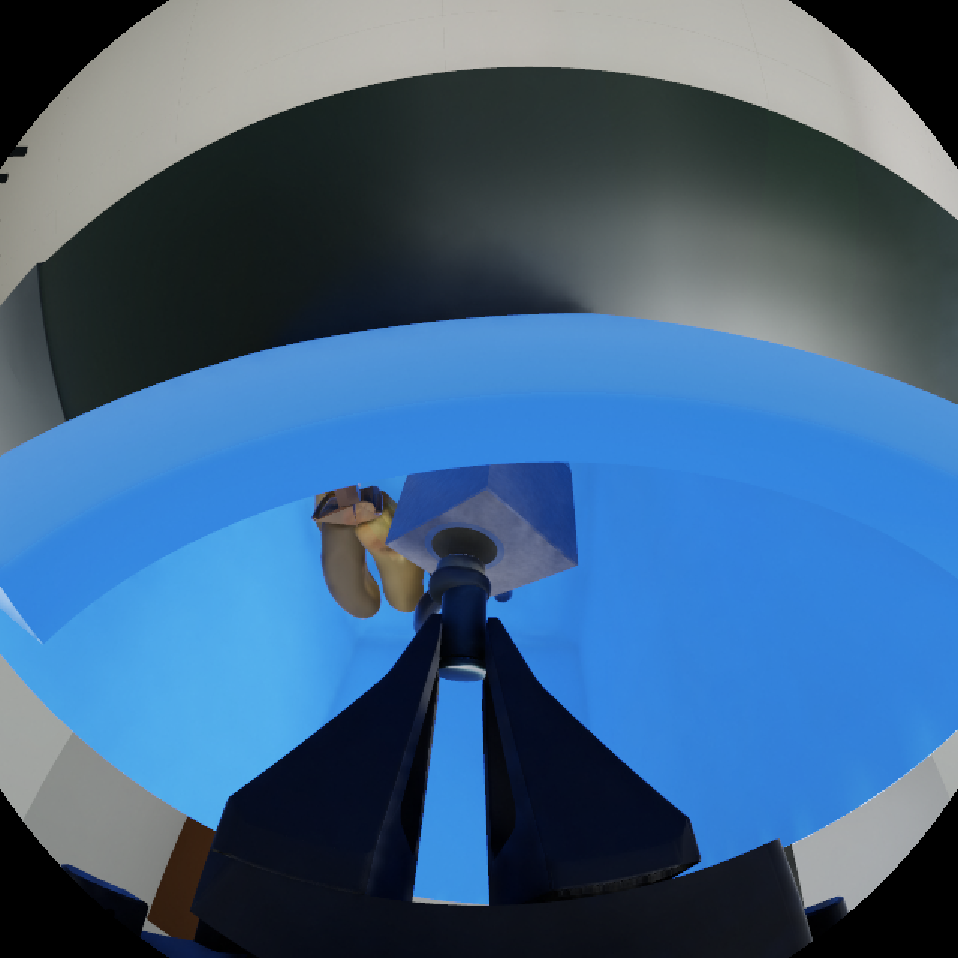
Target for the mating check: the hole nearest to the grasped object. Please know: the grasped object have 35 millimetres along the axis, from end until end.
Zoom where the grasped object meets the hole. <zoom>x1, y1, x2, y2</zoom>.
<zoom>330, 490, 580, 740</zoom>
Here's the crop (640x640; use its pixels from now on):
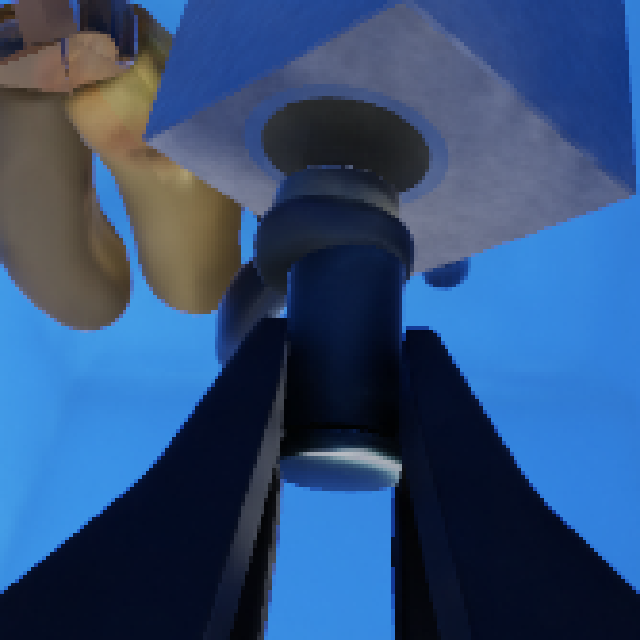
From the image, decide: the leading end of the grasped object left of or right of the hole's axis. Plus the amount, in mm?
left, 0.1 mm
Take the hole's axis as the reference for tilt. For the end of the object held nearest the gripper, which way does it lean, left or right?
right
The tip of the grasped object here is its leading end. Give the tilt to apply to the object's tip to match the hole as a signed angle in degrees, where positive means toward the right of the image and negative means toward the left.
+5°
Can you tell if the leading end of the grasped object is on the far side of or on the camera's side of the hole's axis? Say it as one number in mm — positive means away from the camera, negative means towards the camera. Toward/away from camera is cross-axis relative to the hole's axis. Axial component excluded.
-0.2
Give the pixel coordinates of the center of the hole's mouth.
(345, 151)
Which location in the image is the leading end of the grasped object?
(338, 192)
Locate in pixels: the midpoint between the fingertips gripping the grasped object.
(344, 362)
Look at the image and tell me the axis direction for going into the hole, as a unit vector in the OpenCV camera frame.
[0.11, -0.70, 0.71]
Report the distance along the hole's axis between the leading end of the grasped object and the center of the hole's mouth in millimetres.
6.2 mm
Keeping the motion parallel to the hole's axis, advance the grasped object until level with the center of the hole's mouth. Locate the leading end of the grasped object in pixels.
(344, 150)
